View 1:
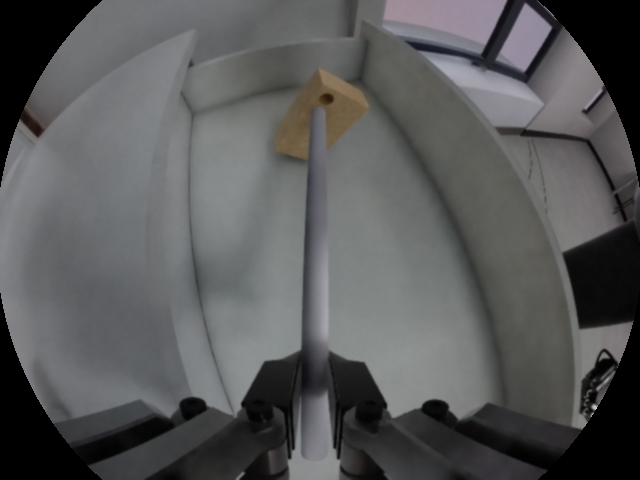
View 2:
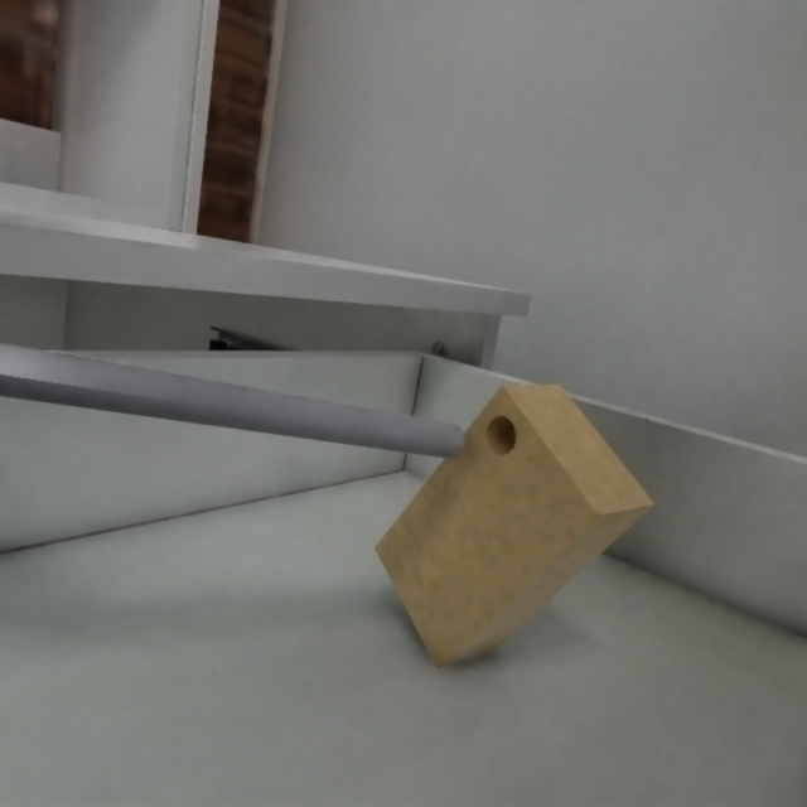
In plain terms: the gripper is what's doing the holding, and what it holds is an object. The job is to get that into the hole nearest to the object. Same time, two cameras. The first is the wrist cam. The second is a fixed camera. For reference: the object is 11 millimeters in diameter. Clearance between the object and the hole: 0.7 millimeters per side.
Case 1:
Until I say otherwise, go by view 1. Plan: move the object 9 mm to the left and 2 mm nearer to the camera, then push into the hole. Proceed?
No. That move goes the wrong way. Tilt the object's rear end 5.7° to the right and 9.0° further from the camera, pivoting on its leading end. Shift the object 9 mm to the right and 2 mm nearer to the camera. Then push it straight in.
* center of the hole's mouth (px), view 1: (326, 99)
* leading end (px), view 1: (318, 111)
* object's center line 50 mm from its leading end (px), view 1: (317, 150)
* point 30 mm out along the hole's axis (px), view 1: (332, 121)
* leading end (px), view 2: (455, 441)
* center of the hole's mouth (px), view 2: (501, 435)
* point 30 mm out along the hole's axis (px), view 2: (431, 439)
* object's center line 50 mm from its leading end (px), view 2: (315, 419)
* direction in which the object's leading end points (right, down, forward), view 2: [0.80, 0.15, 0.58]
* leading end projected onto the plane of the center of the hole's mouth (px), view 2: (480, 440)
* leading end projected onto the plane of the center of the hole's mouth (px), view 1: (316, 103)
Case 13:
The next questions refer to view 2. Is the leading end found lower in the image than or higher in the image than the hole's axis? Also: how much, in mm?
lower, 1 mm
